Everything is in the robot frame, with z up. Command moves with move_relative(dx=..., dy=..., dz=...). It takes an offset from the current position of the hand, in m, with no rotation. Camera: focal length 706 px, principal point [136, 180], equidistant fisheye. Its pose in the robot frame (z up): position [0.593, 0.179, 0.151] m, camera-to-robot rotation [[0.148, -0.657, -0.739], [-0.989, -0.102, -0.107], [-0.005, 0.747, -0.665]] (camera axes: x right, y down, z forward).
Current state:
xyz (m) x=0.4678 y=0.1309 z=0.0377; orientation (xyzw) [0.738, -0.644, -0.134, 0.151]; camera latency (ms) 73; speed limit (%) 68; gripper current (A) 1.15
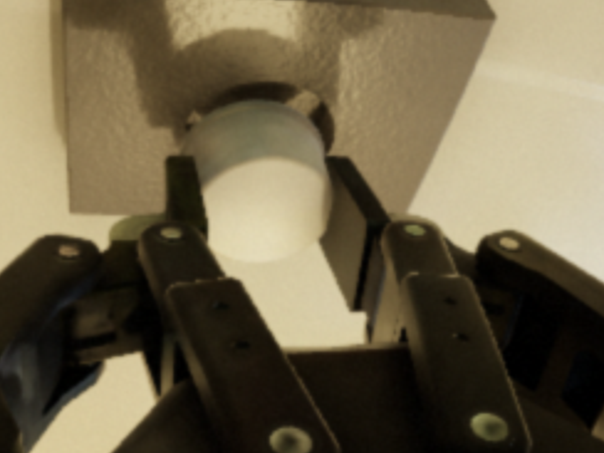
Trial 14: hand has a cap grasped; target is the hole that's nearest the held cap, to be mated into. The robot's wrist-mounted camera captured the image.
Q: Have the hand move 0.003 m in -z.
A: move_relative(dx=0.0000, dy=0.0000, dz=-0.0030)
